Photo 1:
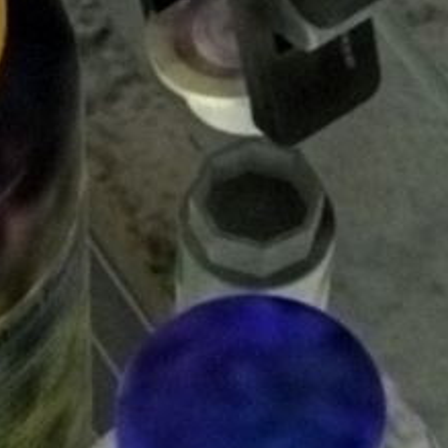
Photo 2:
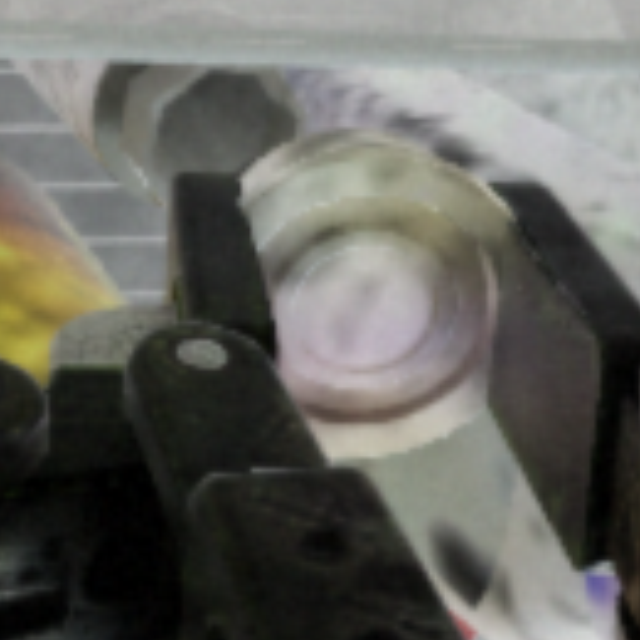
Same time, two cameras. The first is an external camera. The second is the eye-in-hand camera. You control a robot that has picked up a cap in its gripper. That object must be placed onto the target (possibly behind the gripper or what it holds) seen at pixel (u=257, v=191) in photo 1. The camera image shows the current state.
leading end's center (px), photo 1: (267, 70)
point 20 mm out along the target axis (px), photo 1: (262, 128)
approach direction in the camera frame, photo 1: [-0.08, 0.58, 0.81]
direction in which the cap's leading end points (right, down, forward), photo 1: [0.20, 0.67, 0.72]
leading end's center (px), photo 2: (342, 245)
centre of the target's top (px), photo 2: (225, 142)
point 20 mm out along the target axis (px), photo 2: (288, 199)
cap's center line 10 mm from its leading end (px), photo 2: (359, 297)
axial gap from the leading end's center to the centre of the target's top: 36 mm
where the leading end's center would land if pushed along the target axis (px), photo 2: (221, 136)
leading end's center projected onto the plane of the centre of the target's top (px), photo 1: (259, 186)

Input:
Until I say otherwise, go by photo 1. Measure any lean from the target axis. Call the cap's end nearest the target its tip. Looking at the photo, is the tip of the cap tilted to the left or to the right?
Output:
To the right.

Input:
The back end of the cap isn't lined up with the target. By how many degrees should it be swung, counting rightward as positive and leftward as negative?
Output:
+16°

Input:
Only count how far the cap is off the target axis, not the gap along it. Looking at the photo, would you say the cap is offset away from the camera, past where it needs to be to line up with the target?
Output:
Yes

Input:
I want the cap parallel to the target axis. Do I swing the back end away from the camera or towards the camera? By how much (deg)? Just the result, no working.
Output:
towards, 7°

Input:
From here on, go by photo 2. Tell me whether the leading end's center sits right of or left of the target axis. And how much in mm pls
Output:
left, 1 mm

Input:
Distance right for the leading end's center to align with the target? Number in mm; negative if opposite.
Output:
1

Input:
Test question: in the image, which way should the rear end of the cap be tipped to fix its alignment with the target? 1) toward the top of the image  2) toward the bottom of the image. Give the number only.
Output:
1
